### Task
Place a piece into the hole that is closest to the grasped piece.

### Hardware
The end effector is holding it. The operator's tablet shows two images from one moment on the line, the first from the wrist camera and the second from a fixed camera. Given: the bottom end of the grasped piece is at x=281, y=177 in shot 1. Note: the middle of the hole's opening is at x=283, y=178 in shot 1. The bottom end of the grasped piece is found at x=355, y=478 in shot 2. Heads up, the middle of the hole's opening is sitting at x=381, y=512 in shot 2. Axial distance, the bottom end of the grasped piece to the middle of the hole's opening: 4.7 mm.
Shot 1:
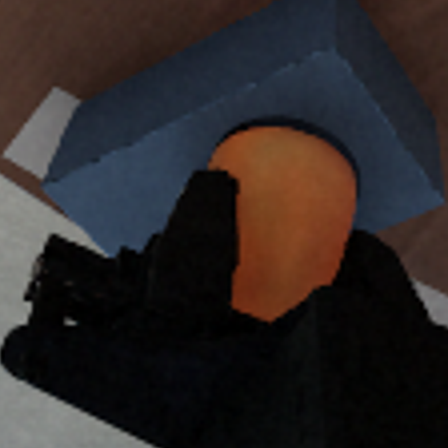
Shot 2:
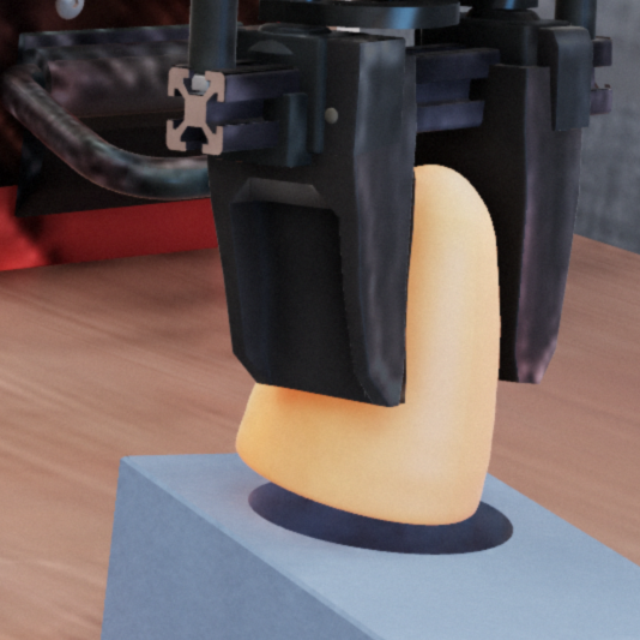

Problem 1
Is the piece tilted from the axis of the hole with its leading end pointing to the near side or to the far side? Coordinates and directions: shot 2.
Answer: far side
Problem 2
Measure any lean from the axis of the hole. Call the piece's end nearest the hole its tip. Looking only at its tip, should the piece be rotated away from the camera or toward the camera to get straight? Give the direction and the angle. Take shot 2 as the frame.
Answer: Toward the camera, 2°
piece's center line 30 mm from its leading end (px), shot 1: x=268, y=278
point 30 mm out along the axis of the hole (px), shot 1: x=274, y=264
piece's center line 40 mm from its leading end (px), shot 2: x=427, y=218
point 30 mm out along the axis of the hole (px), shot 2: x=406, y=312
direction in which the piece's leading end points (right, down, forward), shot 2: [-0.27, 0.91, 0.31]
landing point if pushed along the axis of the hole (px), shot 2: x=351, y=509
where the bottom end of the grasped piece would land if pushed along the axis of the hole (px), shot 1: x=282, y=165
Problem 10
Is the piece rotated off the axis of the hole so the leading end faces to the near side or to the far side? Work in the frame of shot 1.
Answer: near side
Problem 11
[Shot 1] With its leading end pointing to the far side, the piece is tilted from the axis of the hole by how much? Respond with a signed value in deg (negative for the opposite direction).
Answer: -8
